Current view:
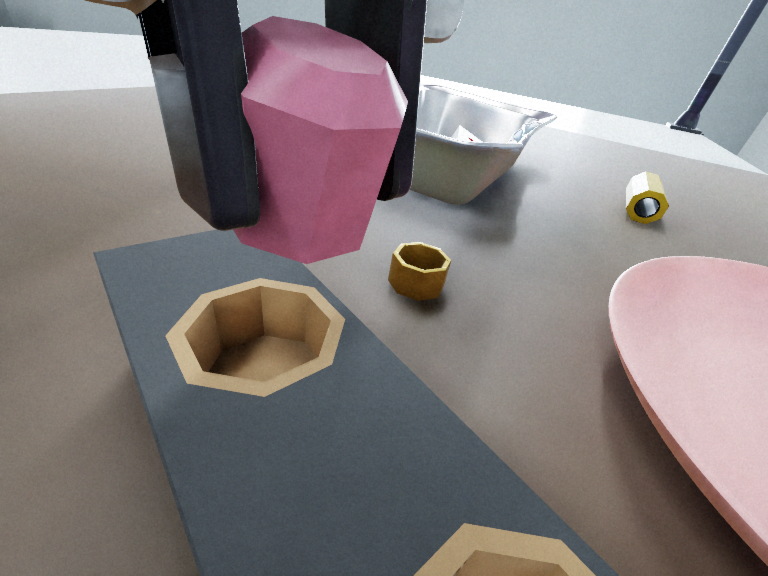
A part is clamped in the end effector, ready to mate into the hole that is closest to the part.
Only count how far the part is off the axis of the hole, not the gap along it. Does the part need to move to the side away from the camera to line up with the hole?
No

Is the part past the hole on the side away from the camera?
Yes

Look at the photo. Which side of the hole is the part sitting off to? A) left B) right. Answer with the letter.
B

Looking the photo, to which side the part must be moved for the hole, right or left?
Left

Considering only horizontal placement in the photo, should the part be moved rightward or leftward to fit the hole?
It should be moved leftward.

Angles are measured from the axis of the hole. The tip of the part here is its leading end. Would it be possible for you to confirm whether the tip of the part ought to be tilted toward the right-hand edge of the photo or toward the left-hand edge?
It ought to be tilted toward the right-hand edge.

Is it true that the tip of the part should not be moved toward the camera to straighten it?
No

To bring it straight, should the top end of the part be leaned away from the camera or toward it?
Lean it 13 degrees away from the camera.
